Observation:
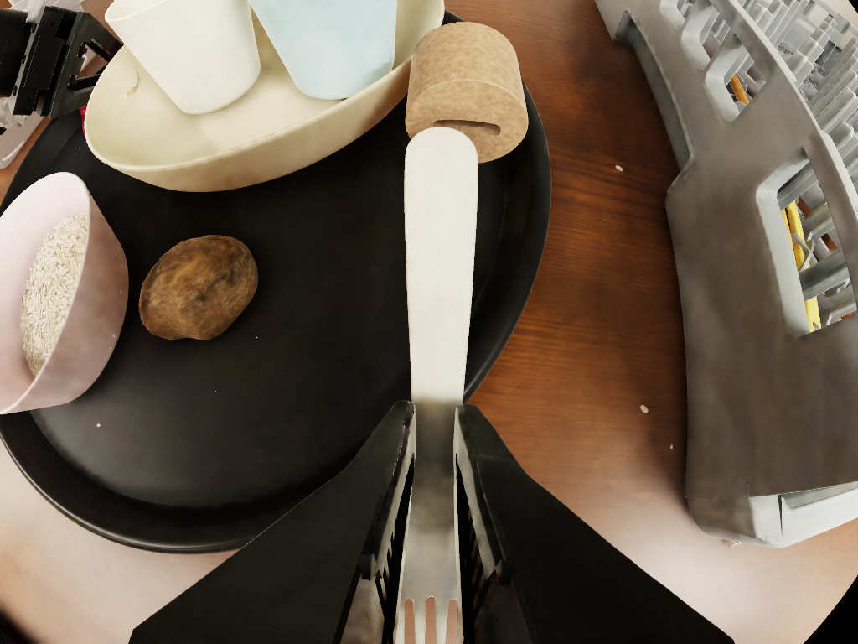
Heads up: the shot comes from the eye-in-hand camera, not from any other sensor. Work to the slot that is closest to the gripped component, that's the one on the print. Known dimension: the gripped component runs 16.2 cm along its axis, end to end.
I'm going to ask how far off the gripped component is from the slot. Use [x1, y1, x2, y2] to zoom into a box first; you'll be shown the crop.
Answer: [310, 0, 630, 320]
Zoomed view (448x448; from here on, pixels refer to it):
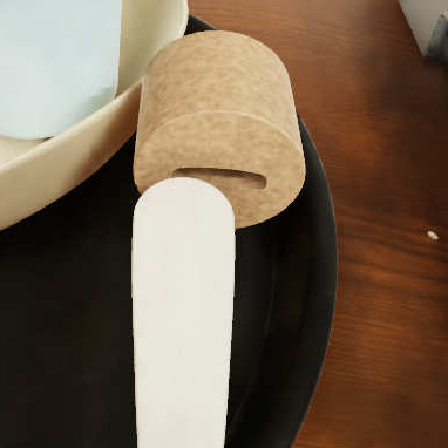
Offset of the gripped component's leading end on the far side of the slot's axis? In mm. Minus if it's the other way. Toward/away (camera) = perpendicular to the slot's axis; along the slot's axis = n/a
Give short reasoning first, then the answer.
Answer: Leading end at (184, 179), slot at (219, 177)
Gap along the axis ≈ 6.5 mm
Pushed straight in, it lands at (185, 160)
Its miss has a component of 16.0 px toward the camera
Scale that way ≈ 2.88 px/mm
Offset = 16.0 / 2.88 = 5.6 mm
=> -5.6
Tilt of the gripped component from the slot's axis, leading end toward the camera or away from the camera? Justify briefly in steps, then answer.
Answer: Leading end at (184, 179)
50 mm back along its center line: (181, 383)
If it were straight, that would be at (179, 373)
The difference has a component of 11.2 px away from the camera
At about 2.18 px/mm, that's 11.2 / 2.18 = 5.1 mm
Its rear end leans asin(5.1 / 50) = 6° that way, so its leading end points toward the camera
=> toward
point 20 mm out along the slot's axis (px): (221, 238)
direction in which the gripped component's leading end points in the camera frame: [0.03, -0.98, 0.19]
